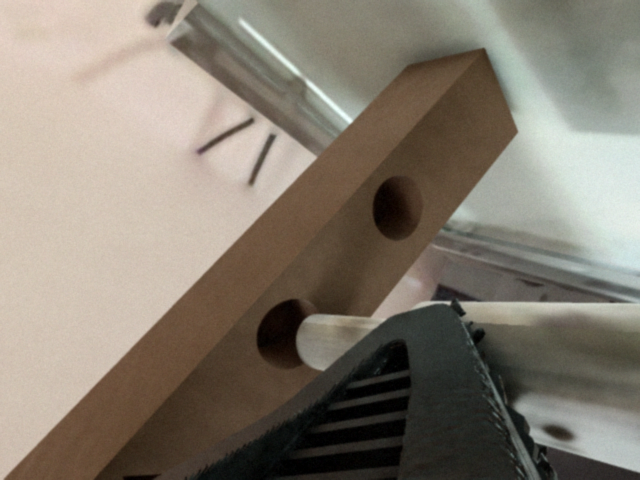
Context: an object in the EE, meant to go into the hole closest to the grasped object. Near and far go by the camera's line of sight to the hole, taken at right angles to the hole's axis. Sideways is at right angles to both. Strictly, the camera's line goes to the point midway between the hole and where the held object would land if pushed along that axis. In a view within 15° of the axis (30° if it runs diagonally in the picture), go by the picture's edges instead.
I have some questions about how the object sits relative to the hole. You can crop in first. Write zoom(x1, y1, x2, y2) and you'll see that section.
zoom(240, 280, 390, 430)
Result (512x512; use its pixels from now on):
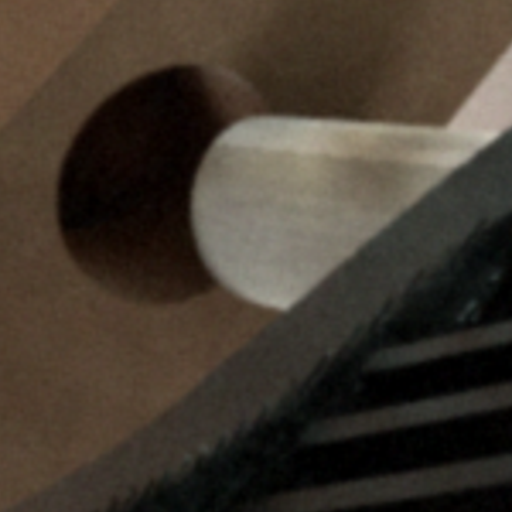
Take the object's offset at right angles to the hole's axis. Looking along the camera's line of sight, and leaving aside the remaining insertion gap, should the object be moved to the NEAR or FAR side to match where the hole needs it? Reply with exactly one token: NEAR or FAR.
NEAR
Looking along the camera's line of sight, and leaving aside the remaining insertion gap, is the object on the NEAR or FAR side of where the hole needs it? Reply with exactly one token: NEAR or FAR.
FAR
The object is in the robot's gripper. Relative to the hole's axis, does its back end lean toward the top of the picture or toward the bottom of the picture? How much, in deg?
Up, 14°
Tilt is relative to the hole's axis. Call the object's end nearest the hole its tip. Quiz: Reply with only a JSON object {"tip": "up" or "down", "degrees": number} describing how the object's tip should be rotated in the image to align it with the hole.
{"tip": "up", "degrees": 14}
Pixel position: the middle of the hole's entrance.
(173, 186)
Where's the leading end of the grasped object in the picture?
(265, 209)
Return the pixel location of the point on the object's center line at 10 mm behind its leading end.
(335, 218)
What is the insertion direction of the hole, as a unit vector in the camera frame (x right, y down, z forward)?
[-0.55, -0.16, 0.82]
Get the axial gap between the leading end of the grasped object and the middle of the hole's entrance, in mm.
4.3 mm
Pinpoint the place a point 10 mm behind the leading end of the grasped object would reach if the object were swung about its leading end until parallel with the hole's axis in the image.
(331, 250)
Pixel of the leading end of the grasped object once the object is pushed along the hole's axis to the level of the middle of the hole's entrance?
(239, 193)
